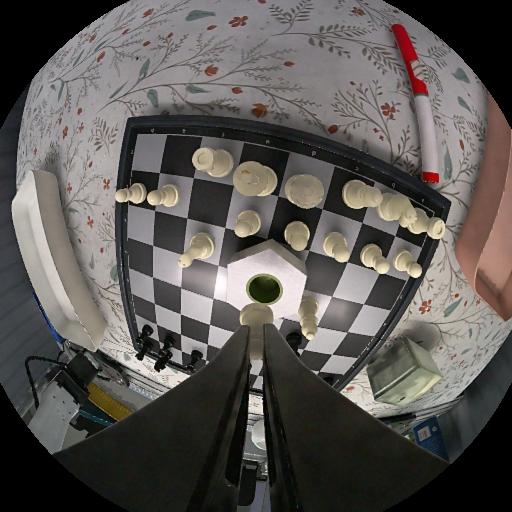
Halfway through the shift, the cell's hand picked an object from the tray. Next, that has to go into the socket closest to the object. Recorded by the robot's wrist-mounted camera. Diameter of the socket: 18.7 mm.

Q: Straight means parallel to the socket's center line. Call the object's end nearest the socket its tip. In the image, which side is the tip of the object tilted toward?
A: Left
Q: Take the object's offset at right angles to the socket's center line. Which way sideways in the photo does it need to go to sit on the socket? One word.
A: right
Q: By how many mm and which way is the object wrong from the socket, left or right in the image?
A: 1.0 mm left
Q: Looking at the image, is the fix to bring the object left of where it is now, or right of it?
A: The fix is to bring it right.
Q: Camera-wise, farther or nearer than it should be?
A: Nearer
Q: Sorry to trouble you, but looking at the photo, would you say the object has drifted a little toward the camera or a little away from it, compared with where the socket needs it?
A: toward
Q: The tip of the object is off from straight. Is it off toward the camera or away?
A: toward
